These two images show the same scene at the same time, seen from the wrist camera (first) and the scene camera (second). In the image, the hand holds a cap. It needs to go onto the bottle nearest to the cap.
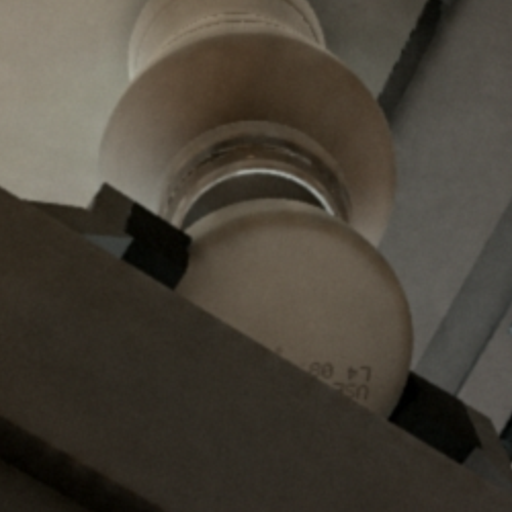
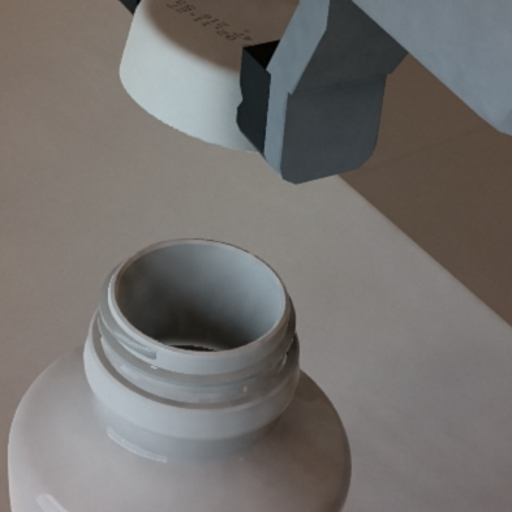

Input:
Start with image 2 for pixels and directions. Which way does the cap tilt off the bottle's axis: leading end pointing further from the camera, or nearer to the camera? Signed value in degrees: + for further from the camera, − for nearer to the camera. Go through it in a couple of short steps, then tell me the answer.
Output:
Leading end at (229, 97)
10 mm back along its center line: (244, 45)
If it were straight, that would be at (235, 48)
The difference has a component of 5.4 px further from the camera
At about 3.3 px/mm, that's 5.4 / 3.3 = 1.6 mm
Its tail end leans asin(1.6 / 10) = 9° that way, so its leading end points nearer to the camera
Final answer: -9
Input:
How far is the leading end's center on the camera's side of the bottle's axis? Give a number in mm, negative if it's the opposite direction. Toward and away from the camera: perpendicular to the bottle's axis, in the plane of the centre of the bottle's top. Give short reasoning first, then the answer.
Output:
Image 2: leading end at (229, 97), bottle at (200, 294)
Image 1: leading end at (268, 326), bottle at (257, 249)
Let g be the gap along the axis, d the offset away from image 2's camera, and s the offset to the right in image 2
s ≈ 1.0 mm
In image 2 it looks 33.7 mm out along the axis: 0.76 g + 0.65 d = 33.7
In image 1 it looks 11.7 mm out along the axis: 0.37 g - 0.89 d - 0.27 s = 11.7
Solving: g = 41.2 mm, d = 3.7 mm
Final answer: -3.7
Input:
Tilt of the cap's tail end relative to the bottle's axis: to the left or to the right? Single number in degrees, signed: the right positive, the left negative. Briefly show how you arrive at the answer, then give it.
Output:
Leading end at (229, 97)
10 mm back along its center line: (244, 45)
If it were straight, that would be at (235, 48)
The difference has a component of 8.7 px to the right
At about 5.99 px/mm, that's 8.7 / 5.99 = 1.5 mm
Its tail end leans asin(1.5 / 10) = 9° that way, so its leading end points to the left
Final answer: 9
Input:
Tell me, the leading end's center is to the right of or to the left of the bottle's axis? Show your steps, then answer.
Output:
Leading end at (229, 97), bottle at (200, 294)
Gap along the axis ≈ 41.0 mm
Pushed straight on, it lands at (207, 281)
Its miss has a component of 5.6 px to the right
Scale that way ≈ 5.49 px/mm
Offset = 5.6 / 5.49 = 1.0 mm
Final answer: Right
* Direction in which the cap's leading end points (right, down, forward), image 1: [-0.06, -0.13, 0.99]
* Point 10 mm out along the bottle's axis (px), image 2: (205, 251)
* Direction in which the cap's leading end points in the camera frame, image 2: [-0.26, 0.83, 0.49]
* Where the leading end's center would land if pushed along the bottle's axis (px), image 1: (253, 229)
